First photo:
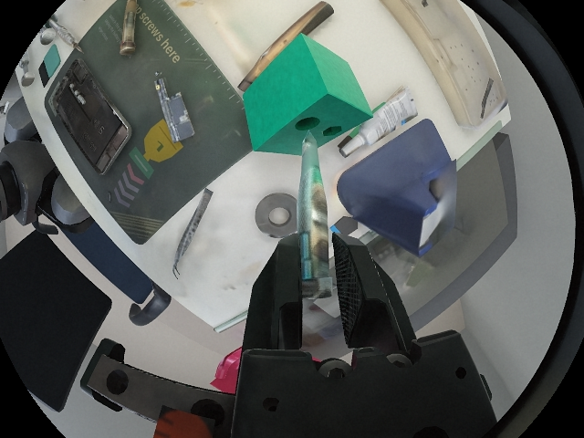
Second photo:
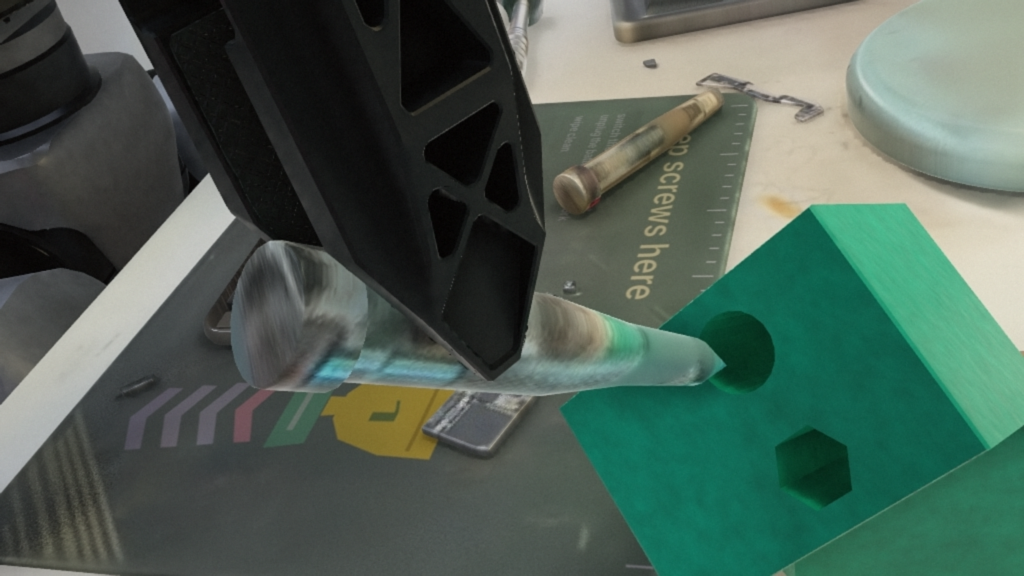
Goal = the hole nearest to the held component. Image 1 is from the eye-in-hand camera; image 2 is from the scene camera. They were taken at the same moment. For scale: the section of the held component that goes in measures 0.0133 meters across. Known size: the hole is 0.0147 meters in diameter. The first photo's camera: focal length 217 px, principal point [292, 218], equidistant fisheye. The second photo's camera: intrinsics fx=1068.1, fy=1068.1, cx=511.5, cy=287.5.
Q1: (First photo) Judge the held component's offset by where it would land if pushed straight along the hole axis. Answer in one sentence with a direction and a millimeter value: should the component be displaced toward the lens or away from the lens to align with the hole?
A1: It should be displaced 1.9 mm toward the lens.

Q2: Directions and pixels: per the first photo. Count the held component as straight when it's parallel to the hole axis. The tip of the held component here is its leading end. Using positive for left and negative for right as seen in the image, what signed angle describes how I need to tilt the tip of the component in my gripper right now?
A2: 11.2°

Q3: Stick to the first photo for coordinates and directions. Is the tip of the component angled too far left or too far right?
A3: Too far right

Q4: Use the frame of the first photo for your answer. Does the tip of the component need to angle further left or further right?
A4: Further left

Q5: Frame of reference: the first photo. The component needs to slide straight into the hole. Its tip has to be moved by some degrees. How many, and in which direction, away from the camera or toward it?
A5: 10.3 degrees, toward the camera.

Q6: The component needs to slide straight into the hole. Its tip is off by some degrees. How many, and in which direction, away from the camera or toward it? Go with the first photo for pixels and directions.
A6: 10.3 degrees, away from the camera.
